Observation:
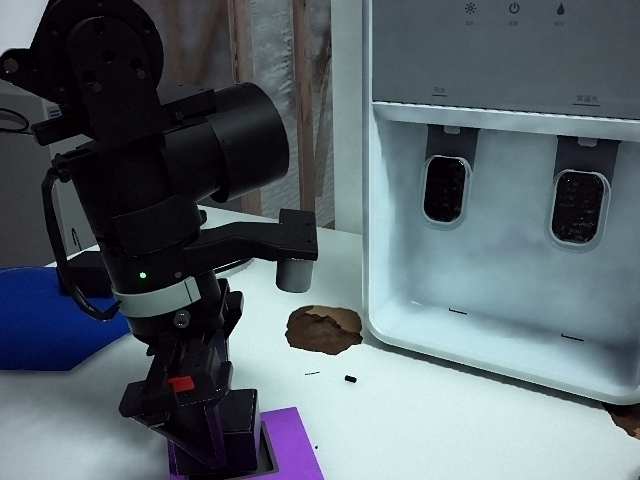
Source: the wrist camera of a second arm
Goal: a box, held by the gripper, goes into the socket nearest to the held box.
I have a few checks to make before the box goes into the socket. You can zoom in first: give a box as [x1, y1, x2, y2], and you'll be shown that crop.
[120, 310, 290, 480]
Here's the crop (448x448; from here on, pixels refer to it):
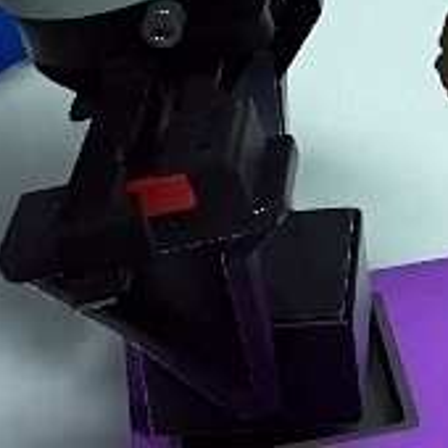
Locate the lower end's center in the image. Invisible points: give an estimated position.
[267, 367]
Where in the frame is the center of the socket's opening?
[284, 375]
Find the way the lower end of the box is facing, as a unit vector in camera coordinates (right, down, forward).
[0.05, 0.93, 0.36]
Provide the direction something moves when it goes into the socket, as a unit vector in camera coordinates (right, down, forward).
[0.02, 0.93, 0.36]
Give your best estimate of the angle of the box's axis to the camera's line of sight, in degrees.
52.6°
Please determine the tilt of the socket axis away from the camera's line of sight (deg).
52.3°
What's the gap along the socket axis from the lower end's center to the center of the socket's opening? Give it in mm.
2.3 mm
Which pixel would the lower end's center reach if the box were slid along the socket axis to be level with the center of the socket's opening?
[267, 375]
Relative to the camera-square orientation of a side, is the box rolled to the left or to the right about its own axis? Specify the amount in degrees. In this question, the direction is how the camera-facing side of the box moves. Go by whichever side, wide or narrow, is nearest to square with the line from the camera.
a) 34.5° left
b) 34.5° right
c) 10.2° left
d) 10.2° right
c
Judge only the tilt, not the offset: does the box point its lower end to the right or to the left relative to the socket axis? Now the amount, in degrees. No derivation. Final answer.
right, 1.5°
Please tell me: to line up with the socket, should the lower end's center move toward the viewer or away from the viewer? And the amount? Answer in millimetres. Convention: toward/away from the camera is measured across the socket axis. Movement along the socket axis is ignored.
toward, 1.0 mm
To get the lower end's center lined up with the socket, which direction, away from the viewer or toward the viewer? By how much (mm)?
toward, 1.0 mm
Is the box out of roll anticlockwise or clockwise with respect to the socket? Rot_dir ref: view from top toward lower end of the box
clockwise
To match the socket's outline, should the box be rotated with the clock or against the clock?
against
